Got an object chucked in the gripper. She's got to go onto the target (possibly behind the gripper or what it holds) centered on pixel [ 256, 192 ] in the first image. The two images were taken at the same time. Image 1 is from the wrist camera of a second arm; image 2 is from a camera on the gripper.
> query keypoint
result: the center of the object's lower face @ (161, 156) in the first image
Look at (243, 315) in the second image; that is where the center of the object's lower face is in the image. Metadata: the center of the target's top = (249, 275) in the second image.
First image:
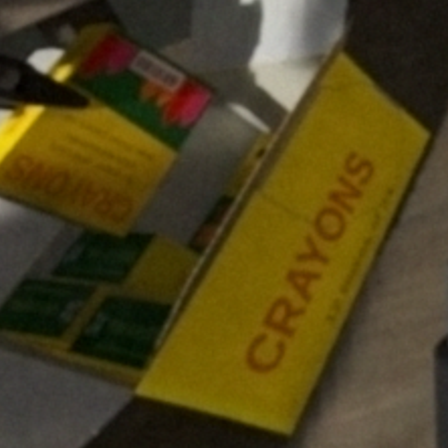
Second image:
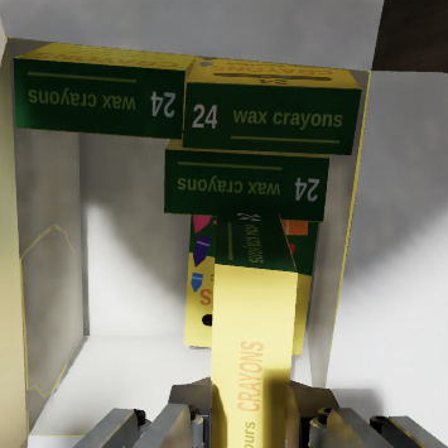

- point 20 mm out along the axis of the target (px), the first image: (233, 177)
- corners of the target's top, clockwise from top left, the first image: (262, 132), (327, 133), (248, 264), (179, 254)
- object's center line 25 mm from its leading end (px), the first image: (121, 136)
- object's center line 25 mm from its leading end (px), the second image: (241, 341)
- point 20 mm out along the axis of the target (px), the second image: (249, 291)
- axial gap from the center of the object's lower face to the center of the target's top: 68.6 mm
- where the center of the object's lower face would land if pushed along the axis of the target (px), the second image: (244, 254)
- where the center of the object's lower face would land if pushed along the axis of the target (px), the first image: (249, 208)
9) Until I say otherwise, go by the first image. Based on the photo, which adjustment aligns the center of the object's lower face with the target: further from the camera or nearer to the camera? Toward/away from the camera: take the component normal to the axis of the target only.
further
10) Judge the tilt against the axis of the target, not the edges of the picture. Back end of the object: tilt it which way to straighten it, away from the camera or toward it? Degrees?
Away from the camera, 2°
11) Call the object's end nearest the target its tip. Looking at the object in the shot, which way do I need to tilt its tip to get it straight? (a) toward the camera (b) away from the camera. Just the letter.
a
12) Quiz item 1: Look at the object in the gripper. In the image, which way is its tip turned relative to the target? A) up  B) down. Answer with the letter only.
A
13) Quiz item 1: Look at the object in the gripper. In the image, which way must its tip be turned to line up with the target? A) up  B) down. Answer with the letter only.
B
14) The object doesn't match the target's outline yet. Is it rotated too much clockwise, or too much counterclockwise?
It's rotated too much counterclockwise.
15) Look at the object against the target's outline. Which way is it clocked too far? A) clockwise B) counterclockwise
B
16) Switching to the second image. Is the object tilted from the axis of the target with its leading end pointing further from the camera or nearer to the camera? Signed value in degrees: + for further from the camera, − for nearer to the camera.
3
